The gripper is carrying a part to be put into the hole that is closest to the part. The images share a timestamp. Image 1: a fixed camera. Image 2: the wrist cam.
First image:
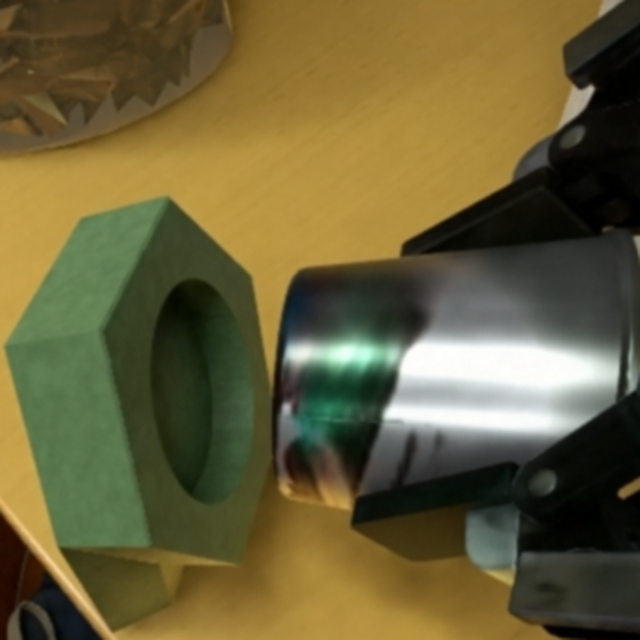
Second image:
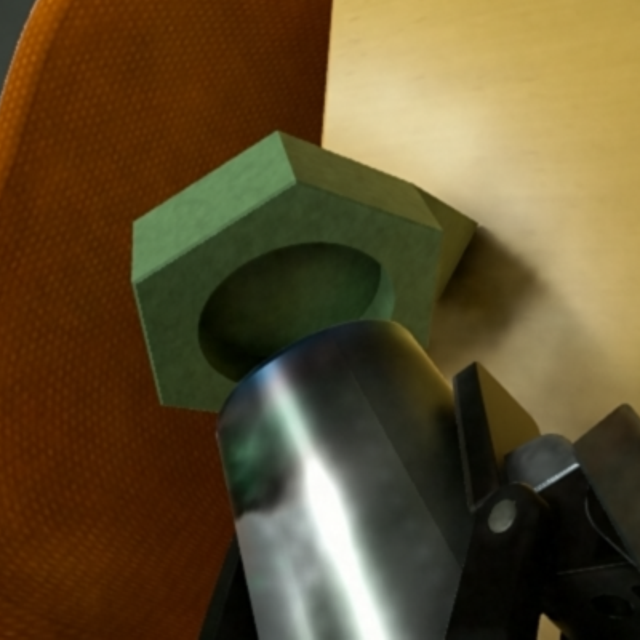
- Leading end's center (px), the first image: (288, 385)
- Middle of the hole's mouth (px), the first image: (208, 392)
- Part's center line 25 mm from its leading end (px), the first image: (400, 389)
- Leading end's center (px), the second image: (316, 382)
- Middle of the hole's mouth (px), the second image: (300, 321)
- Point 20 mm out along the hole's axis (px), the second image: (316, 377)
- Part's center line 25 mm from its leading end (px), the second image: (359, 476)
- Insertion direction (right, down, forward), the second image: [-0.28, -0.53, 0.80]
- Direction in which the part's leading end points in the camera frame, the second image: [-0.44, -0.65, 0.62]
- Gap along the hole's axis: 21.3 mm
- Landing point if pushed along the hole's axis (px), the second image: (299, 321)
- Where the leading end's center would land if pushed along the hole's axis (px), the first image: (207, 393)
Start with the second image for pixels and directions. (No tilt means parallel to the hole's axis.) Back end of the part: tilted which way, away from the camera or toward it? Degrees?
Away from the camera, 13°
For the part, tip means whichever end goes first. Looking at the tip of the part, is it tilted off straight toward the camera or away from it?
Toward
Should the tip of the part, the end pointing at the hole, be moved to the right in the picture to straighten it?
Yes
